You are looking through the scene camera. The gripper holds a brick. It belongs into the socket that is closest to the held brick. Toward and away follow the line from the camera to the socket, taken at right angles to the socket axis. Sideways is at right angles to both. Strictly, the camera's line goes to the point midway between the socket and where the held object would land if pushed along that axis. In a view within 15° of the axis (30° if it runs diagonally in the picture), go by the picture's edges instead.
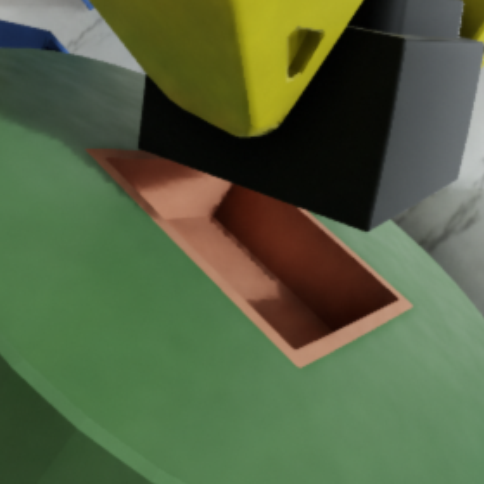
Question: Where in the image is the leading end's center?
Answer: (309, 165)
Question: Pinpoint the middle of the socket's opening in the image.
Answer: (265, 235)
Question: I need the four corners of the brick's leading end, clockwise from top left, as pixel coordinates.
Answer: (135, 148), (272, 123), (458, 180), (367, 233)
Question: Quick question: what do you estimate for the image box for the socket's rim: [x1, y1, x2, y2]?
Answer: [103, 157, 399, 350]
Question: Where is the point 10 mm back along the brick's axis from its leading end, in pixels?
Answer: (322, 88)
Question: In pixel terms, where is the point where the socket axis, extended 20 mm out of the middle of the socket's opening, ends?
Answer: (348, 109)
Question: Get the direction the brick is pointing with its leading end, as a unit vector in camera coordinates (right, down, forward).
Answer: [-0.10, 0.96, 0.27]
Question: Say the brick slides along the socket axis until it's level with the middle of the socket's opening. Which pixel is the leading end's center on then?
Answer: (263, 233)
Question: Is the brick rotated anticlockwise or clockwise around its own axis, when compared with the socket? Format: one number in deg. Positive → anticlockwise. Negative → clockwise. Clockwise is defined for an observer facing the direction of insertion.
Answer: 1
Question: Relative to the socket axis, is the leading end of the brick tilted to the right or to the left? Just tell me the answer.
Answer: right
